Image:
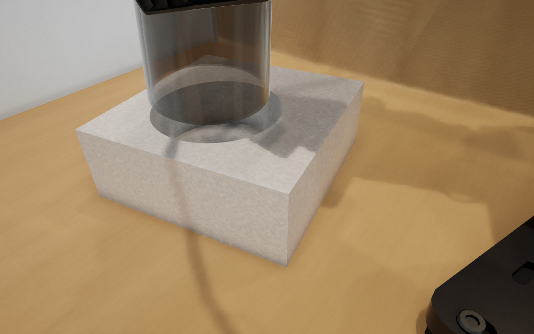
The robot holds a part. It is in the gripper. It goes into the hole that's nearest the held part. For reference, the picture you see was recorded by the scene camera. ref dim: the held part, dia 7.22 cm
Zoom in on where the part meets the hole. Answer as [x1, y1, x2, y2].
[70, 0, 320, 250]
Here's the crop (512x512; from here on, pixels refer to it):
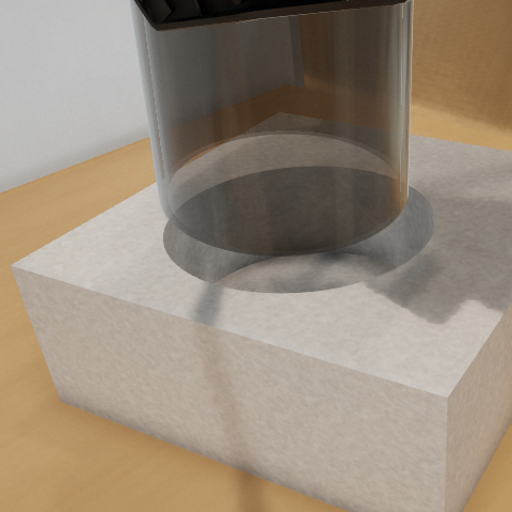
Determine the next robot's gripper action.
Swing the part's upper end 3° to the left and 5° further from the camera, pivoting on its leading end. Shift the part 3.3 mm to the right and 14.4 mm nearer to the camera. Then slide it straight in.
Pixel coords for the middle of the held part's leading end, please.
[286, 186]
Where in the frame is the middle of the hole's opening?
[301, 220]
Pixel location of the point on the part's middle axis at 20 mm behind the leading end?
[282, 122]
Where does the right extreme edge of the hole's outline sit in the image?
[433, 209]
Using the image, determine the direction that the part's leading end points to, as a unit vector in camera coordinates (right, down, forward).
[-0.05, 0.75, 0.66]
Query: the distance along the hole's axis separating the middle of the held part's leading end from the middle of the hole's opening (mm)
4.3
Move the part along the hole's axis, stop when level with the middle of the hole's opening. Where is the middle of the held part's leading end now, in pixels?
[287, 199]
